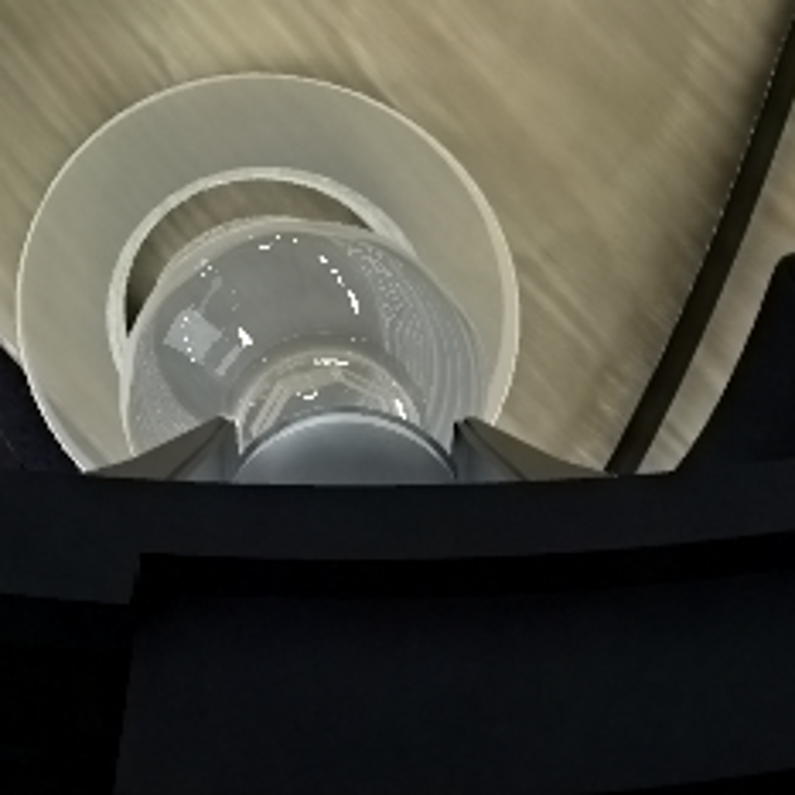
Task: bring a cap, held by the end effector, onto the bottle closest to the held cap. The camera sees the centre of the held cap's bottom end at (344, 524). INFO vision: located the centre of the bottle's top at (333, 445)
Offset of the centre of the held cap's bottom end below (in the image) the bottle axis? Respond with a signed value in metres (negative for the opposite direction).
0.003
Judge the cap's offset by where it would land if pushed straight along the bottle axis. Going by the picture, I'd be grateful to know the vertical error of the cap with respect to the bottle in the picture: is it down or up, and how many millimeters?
Down, 3 mm
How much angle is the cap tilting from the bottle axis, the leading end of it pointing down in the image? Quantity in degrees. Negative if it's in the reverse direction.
5
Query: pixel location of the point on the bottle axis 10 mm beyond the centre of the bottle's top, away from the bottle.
(340, 458)
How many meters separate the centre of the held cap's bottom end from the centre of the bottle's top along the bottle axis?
Can't tell exactly from nearly end-on: about 0.027 to 0.047 m. A look from the side would settle it.
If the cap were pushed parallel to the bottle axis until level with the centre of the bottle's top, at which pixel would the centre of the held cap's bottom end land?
(318, 468)
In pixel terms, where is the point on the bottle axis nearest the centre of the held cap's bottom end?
(362, 497)
